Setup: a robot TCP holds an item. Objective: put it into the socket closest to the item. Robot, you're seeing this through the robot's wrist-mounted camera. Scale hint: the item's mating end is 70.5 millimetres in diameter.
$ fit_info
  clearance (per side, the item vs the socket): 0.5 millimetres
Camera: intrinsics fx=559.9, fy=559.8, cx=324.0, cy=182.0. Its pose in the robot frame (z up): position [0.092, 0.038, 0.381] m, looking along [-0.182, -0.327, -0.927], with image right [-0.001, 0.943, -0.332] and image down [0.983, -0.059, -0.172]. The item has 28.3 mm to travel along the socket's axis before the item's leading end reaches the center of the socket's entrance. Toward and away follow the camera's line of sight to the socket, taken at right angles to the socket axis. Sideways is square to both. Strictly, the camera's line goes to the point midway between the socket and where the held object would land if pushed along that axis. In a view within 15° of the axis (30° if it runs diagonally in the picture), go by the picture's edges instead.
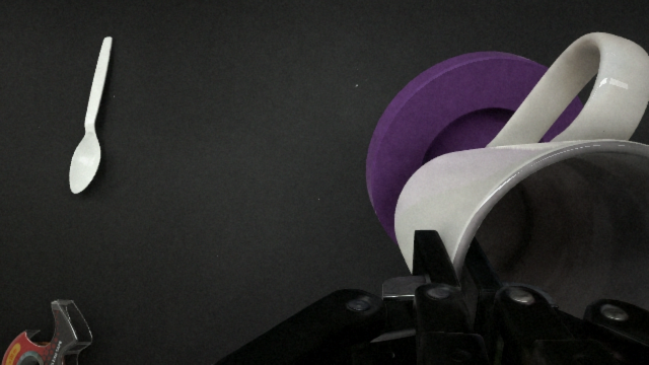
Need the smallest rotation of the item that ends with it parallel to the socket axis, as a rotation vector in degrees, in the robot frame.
[-6, 17, -5]
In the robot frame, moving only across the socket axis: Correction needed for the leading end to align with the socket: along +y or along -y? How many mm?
+y, 21.5 mm
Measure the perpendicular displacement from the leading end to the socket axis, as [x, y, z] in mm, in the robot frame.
[-12.7, 21.5, -2.5]
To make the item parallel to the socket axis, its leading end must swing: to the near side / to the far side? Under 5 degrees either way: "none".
near side
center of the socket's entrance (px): (483, 171)
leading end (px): (462, 220)
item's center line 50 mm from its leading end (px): (498, 240)
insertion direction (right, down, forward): [-0.15, -0.39, 0.91]
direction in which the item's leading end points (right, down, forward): [-0.04, -0.10, 0.99]
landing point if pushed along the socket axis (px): (443, 196)
